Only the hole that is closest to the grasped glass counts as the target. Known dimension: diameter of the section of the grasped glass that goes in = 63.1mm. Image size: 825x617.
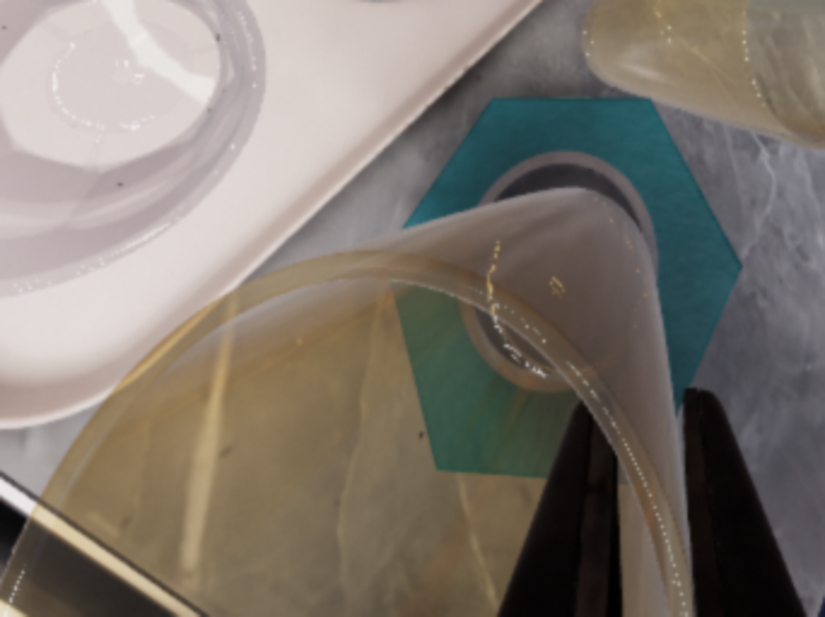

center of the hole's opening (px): (556, 260)
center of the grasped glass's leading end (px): (569, 279)
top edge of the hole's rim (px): (562, 163)
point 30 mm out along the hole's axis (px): (535, 262)
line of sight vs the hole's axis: 13°
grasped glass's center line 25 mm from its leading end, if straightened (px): (552, 283)
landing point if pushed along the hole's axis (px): (574, 277)
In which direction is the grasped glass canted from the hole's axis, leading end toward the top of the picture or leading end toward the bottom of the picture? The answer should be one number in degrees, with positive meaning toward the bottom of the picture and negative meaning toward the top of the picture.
-13
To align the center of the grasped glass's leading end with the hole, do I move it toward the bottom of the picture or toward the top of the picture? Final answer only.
up
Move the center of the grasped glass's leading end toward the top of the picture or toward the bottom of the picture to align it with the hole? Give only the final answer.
up
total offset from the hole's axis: 9 mm
